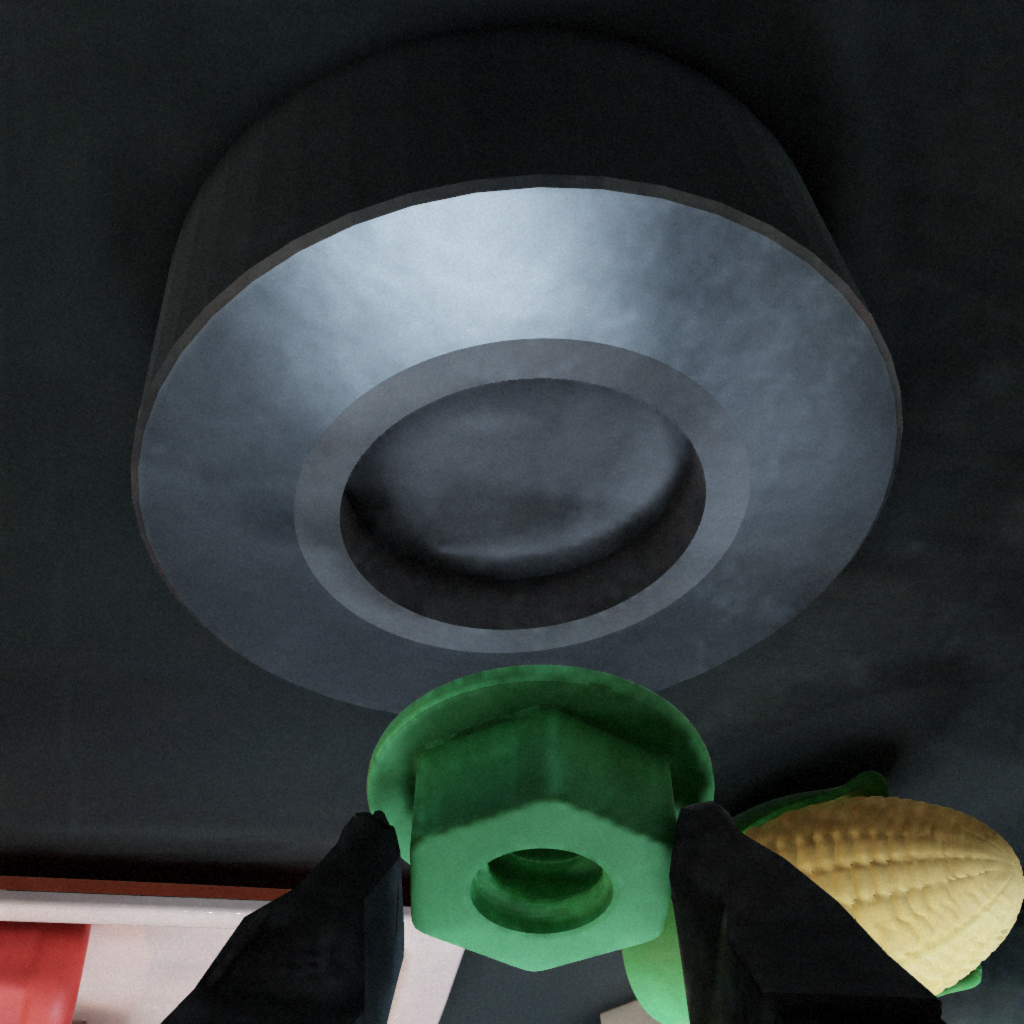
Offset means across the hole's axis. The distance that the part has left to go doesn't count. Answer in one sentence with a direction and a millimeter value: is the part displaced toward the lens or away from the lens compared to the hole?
It is displaced 15 mm away from the lens.
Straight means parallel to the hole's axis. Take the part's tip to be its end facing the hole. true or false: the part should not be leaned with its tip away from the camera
true
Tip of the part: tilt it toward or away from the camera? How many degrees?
Toward, 11°
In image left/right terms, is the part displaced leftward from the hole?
Yes
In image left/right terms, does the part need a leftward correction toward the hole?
No
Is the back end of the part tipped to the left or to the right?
left
